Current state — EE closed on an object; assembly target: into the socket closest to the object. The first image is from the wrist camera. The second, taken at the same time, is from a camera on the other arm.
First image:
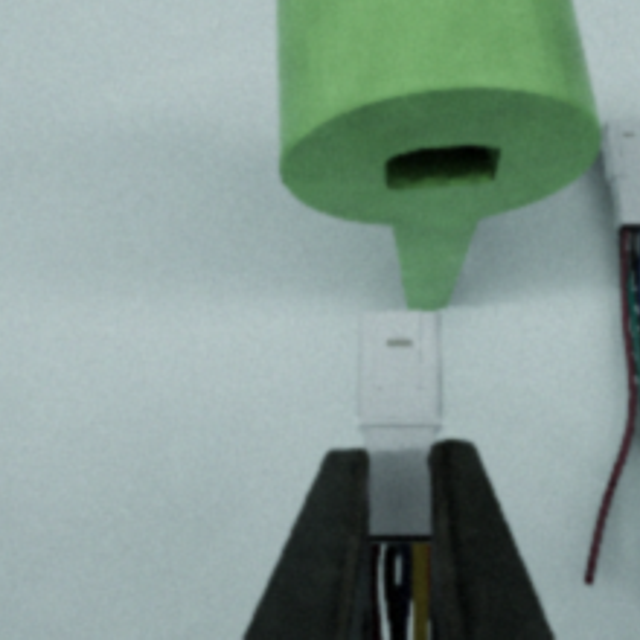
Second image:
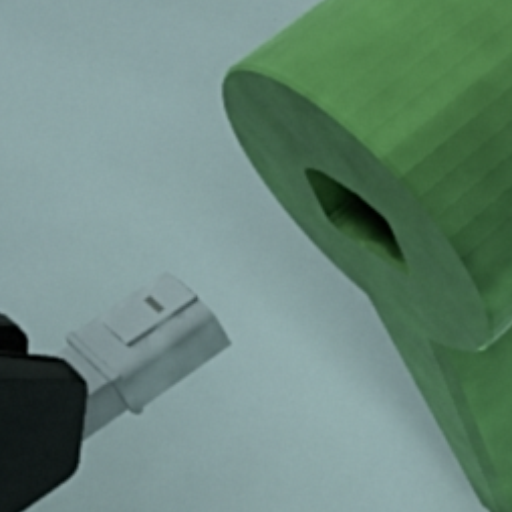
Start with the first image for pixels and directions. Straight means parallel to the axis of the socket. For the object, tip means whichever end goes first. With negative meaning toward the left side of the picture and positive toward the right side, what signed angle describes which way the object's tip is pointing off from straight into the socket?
+7°
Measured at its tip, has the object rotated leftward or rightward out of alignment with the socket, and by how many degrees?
Rightward, 7°
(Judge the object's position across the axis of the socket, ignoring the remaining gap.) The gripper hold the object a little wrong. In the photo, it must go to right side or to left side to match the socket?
Right side
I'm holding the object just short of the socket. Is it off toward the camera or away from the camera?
It's off away from the camera.
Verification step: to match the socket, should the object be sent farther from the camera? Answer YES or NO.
NO
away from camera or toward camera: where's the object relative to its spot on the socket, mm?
away from camera, 2.3 mm
